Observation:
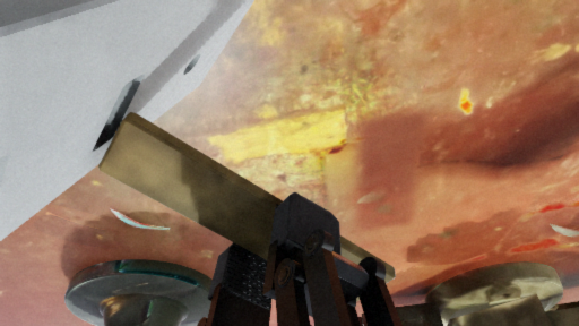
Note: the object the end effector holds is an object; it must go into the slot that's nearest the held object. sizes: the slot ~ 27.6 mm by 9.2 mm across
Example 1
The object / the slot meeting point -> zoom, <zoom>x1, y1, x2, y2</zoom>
<zoom>0, 0, 320, 320</zoom>
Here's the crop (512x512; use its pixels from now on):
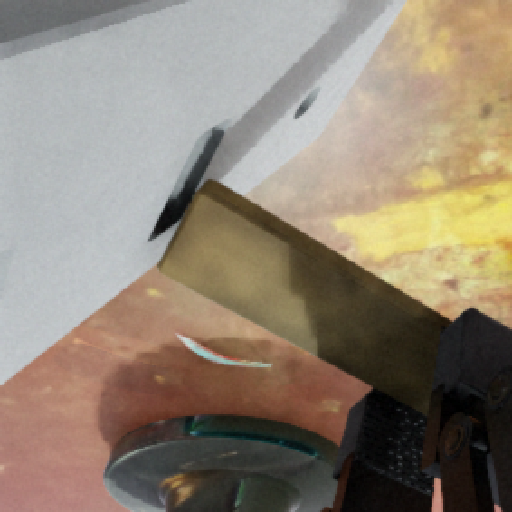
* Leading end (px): (180, 224)
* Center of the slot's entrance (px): (188, 182)
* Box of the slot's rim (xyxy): [145, 114, 234, 245]
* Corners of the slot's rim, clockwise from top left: (198, 136), (234, 114), (180, 220), (145, 245)
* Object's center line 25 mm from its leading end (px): (308, 297)
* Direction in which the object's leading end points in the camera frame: [-0.81, -0.51, -0.30]
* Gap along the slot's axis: 2.7 mm
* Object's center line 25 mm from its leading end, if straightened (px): (296, 315)
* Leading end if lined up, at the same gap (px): (201, 193)
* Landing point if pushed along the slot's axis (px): (167, 214)

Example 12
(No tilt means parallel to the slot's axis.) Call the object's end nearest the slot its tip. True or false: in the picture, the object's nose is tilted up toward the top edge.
False

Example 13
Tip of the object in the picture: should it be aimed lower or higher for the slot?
higher

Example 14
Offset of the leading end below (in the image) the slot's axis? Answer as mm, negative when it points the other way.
6.3

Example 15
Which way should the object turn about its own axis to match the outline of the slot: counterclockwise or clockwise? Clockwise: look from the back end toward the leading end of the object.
Counterclockwise

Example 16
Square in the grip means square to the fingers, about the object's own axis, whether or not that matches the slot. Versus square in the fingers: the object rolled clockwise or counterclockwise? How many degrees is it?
2° clockwise

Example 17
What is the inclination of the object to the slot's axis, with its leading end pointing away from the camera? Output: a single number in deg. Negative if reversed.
-8
